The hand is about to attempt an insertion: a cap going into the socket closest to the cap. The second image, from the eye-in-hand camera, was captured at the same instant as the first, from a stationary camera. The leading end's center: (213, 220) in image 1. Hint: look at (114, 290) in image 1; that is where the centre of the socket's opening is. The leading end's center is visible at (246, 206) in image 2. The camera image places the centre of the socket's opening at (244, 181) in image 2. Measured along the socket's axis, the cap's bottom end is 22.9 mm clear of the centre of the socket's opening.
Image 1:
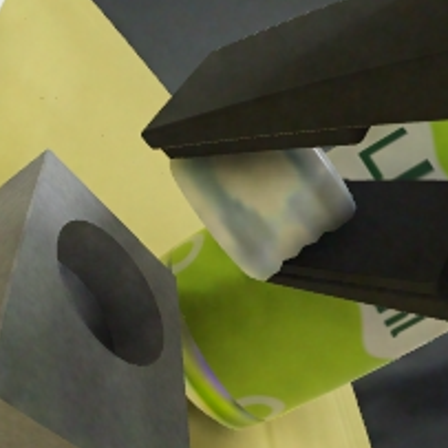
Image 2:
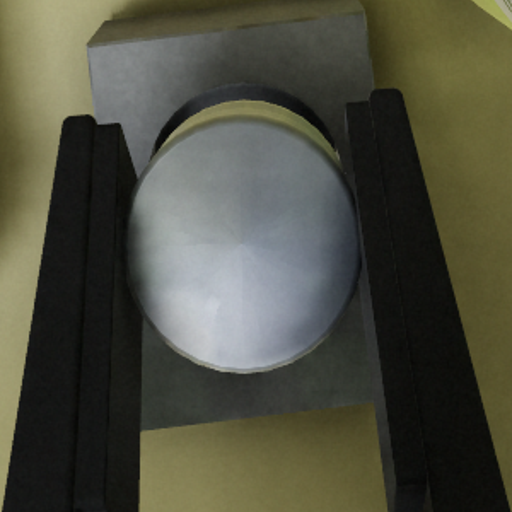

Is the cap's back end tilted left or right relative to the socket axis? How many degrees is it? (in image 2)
2 deg left
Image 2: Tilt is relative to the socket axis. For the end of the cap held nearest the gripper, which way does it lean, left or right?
left
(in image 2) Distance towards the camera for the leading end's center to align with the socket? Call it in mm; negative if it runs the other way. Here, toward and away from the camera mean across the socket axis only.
-4.0
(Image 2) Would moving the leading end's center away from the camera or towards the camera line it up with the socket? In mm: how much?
4.0 mm away
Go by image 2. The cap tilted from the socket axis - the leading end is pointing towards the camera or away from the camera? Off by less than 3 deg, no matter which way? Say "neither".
Away
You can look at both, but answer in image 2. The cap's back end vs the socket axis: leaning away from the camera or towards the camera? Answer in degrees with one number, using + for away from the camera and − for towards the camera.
-9
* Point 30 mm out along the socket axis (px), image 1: (246, 210)
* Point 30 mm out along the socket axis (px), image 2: (244, 256)
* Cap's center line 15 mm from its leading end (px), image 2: (243, 230)
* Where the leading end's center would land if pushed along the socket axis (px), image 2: (246, 156)
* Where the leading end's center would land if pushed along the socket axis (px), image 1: (117, 279)
